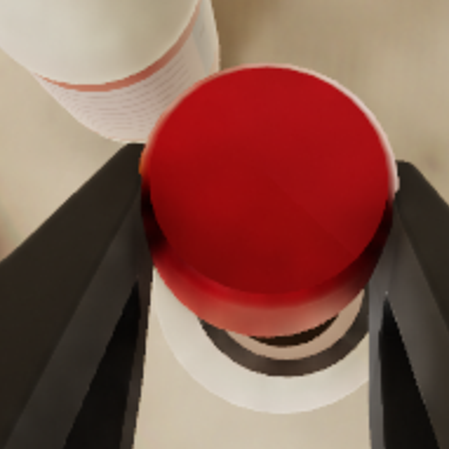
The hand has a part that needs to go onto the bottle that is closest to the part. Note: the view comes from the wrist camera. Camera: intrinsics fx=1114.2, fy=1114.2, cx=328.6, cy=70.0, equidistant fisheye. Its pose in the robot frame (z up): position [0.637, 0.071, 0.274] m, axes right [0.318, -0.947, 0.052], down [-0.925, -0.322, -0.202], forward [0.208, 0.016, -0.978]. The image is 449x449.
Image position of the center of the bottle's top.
(286, 281)

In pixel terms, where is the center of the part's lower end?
(265, 219)

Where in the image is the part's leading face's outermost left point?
(145, 217)

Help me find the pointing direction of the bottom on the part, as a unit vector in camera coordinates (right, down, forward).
[-0.08, 0.40, 0.91]

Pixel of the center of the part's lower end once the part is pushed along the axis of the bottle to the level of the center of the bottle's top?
(265, 223)

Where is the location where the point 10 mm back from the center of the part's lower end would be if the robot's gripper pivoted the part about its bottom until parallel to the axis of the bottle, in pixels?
(264, 212)

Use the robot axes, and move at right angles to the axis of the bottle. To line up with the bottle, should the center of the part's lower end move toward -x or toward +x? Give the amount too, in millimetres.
5.3 mm -x

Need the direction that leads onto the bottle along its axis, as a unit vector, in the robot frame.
[0.00, 0.00, -1.00]

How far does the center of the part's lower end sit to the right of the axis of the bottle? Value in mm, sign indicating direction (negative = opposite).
-2.3

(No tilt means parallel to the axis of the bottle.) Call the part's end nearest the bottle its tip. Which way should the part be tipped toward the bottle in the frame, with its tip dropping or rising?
rising

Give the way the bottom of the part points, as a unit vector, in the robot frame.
[-0.20, -0.04, -0.98]

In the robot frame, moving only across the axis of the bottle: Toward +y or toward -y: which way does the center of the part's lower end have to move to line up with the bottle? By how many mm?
4.2 mm -y

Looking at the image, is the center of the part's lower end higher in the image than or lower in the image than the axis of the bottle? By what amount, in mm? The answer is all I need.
6.4 mm higher

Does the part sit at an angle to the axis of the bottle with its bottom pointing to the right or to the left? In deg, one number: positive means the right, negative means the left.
-1
